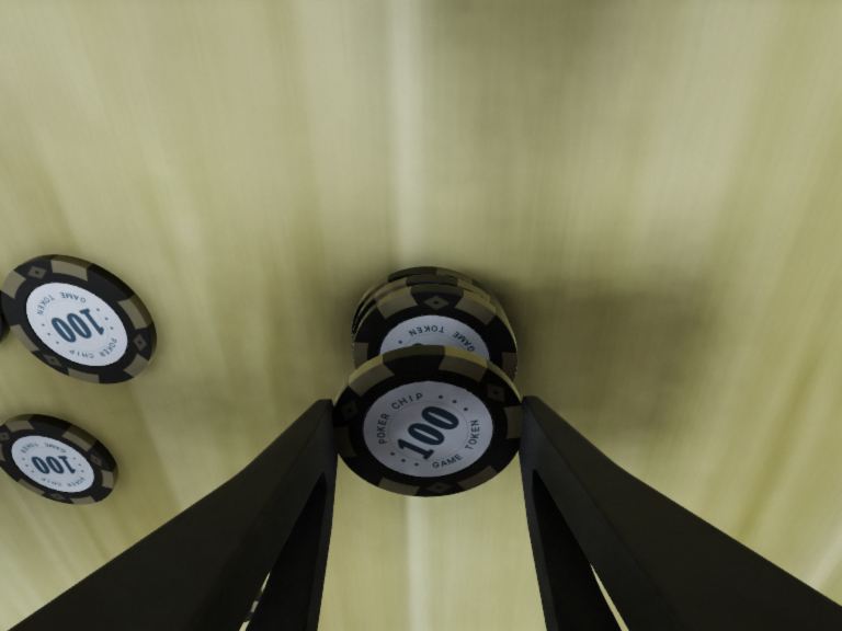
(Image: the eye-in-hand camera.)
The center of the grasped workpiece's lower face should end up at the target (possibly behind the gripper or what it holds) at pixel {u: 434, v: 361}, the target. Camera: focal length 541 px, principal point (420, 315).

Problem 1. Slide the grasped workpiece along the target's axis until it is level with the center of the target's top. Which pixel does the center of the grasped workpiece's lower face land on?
(434, 362)
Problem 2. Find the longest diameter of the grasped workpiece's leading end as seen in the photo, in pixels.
190 px
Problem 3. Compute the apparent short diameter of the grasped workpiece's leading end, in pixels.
141 px
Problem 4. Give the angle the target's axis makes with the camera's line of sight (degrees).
38 degrees
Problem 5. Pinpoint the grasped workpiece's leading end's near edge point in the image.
(436, 344)
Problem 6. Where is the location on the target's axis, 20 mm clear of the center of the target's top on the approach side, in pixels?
(427, 419)
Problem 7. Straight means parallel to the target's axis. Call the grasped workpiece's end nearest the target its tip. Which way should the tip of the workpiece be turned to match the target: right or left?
Right
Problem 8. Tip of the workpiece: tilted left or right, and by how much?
Left by 6°
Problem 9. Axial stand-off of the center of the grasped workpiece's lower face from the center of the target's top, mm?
20.3 mm
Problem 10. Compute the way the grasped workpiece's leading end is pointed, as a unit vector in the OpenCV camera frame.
[-0.01, -0.53, 0.85]
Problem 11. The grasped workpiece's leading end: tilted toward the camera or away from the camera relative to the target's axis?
Away
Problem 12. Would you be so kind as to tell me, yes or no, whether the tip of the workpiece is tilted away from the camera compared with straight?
Yes
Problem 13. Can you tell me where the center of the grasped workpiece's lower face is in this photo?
(427, 421)
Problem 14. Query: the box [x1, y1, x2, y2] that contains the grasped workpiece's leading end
[332, 344, 522, 485]
